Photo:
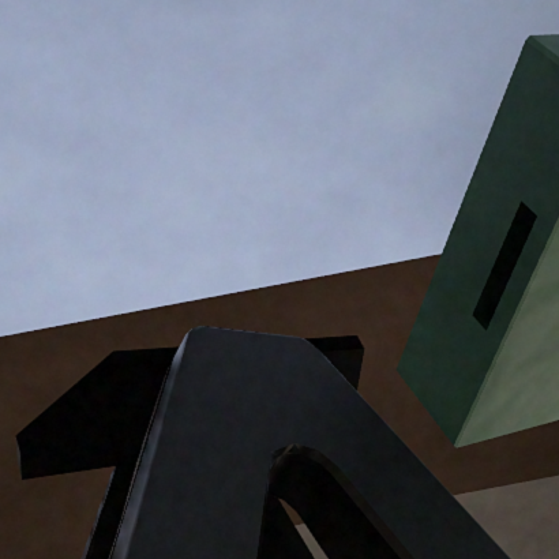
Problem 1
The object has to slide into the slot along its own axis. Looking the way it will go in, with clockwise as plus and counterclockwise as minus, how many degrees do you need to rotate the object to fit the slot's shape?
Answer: -7.8°
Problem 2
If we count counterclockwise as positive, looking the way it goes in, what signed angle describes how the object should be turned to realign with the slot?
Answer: 7.8°
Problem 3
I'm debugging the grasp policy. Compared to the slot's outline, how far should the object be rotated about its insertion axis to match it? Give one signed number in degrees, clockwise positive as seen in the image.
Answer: -7.8°
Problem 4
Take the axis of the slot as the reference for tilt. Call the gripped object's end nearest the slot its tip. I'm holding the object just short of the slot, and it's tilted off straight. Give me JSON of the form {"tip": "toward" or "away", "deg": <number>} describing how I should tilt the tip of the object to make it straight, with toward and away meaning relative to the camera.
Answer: {"tip": "away", "deg": 2.1}
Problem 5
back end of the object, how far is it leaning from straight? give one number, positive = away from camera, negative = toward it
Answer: +2.1°
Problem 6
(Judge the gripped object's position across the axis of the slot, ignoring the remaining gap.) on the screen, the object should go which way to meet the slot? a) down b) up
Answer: b
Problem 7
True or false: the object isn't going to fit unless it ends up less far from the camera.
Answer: True
